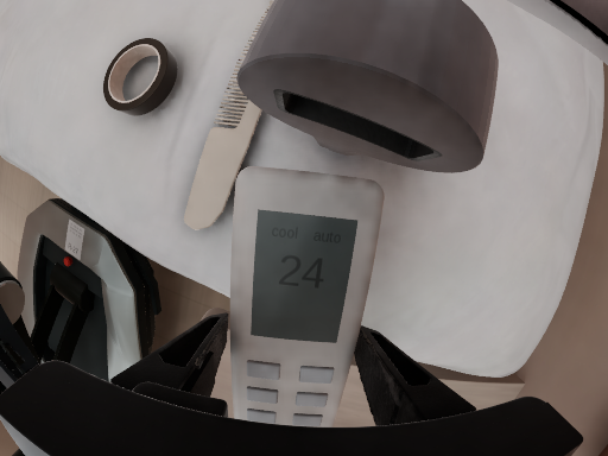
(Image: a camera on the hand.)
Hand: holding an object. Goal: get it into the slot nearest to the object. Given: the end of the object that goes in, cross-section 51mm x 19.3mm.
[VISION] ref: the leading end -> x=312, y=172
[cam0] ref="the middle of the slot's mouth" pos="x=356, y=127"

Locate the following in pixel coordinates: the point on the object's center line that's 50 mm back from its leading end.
x=297, y=301
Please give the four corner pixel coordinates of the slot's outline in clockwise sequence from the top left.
x=281, y=90, x=438, y=152, x=410, y=159, x=285, y=111
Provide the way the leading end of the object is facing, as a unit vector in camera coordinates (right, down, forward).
[0.11, -0.98, -0.19]
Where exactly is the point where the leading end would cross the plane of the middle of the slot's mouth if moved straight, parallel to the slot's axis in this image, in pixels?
x=331, y=118
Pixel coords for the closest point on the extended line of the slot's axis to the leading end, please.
x=338, y=181
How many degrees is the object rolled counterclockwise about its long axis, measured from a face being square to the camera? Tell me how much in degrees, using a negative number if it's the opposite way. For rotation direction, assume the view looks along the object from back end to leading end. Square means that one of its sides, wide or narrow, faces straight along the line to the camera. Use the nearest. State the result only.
-2
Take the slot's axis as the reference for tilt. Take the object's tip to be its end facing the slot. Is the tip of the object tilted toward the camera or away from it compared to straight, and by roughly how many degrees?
Toward the camera, 4°
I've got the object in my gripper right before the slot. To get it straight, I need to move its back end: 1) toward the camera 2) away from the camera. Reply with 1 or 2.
1
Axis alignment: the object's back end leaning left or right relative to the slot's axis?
Right
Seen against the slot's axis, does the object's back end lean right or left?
Right
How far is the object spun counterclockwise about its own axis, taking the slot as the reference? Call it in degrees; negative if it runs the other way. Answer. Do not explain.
0
